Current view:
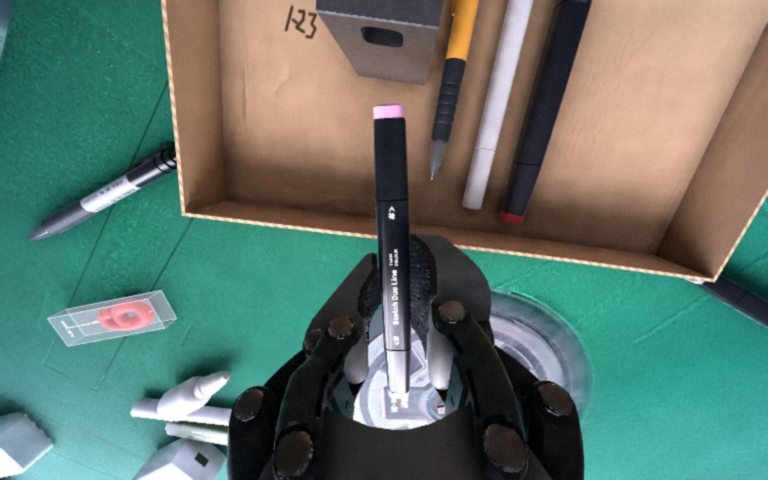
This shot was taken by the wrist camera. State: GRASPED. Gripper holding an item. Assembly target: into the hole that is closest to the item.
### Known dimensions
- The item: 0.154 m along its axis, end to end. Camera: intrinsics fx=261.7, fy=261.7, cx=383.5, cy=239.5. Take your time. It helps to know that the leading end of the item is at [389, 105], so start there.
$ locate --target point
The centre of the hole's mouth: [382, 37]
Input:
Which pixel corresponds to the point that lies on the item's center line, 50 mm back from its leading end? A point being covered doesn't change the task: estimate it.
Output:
[393, 224]

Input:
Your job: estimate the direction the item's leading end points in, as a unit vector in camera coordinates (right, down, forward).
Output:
[-0.05, -0.94, -0.34]

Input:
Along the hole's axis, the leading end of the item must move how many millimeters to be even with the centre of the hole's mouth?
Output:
22 mm

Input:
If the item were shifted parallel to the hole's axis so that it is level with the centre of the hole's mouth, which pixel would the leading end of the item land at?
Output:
[398, 40]

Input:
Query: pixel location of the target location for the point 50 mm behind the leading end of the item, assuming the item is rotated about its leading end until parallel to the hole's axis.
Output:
[372, 224]

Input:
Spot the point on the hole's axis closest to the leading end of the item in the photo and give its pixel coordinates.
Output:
[374, 103]

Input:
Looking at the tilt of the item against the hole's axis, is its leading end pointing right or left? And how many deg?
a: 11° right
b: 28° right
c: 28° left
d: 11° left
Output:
d

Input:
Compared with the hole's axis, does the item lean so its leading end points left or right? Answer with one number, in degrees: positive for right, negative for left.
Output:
-11

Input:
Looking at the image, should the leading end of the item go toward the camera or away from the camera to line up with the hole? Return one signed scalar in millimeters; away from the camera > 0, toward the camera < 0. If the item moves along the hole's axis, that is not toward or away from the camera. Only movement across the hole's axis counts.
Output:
0

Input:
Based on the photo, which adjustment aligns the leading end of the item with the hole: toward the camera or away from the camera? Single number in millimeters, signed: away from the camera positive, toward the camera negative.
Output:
0

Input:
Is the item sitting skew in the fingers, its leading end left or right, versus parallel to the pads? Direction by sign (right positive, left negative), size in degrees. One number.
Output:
+1
